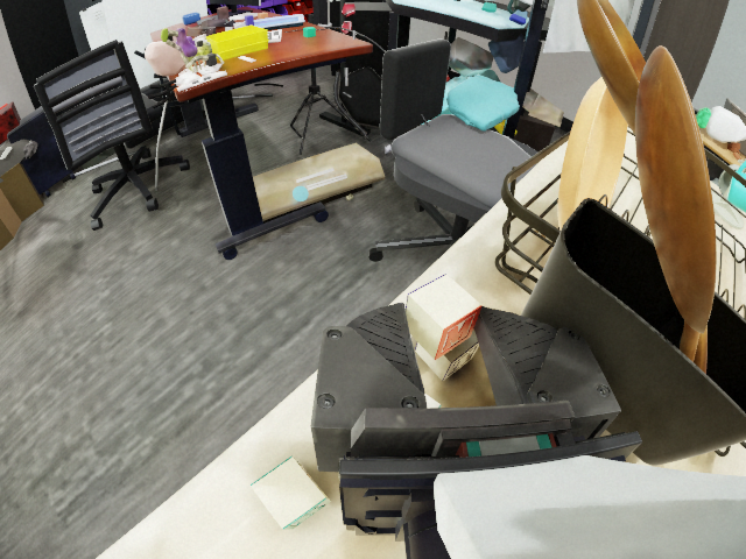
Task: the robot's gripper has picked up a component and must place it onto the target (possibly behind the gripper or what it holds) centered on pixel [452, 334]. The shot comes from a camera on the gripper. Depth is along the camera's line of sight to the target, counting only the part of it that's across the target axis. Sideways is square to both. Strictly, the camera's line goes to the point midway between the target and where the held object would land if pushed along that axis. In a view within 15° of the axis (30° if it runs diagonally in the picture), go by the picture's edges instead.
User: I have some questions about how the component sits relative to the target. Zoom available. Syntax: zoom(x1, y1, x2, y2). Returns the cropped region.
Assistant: zoom(350, 240, 520, 410)
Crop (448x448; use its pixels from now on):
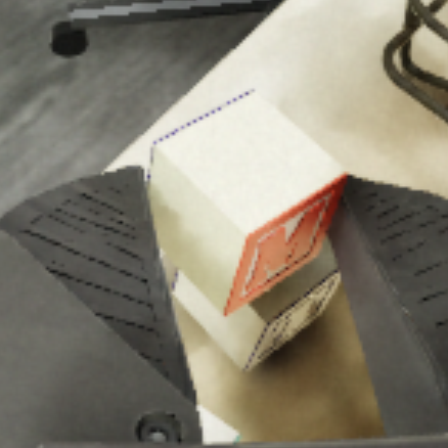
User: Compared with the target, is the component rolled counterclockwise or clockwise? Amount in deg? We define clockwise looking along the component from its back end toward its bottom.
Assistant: Clockwise, 2°
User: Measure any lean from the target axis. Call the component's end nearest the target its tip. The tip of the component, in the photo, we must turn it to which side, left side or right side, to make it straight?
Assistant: left
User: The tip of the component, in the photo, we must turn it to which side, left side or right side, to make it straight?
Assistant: left
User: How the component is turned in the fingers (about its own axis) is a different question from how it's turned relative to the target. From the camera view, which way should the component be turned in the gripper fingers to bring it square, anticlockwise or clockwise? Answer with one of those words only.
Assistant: clockwise
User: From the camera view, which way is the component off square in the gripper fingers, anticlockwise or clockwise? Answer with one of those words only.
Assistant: anticlockwise
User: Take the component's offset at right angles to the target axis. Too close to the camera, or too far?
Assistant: Too close.
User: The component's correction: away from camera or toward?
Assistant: Away from the camera.
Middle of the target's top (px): [270, 248]
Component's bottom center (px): [229, 242]
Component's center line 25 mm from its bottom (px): [248, 170]
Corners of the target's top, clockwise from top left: [185, 236], [271, 177], [353, 259], [268, 326]
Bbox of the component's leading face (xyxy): [139, 174, 317, 318]
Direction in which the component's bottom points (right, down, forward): [-0.03, 0.71, 0.71]
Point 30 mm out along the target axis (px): [298, 179]
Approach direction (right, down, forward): [-0.03, 0.62, 0.78]
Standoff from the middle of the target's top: 11.2 mm
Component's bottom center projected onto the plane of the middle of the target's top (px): [220, 265]
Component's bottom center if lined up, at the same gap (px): [280, 224]
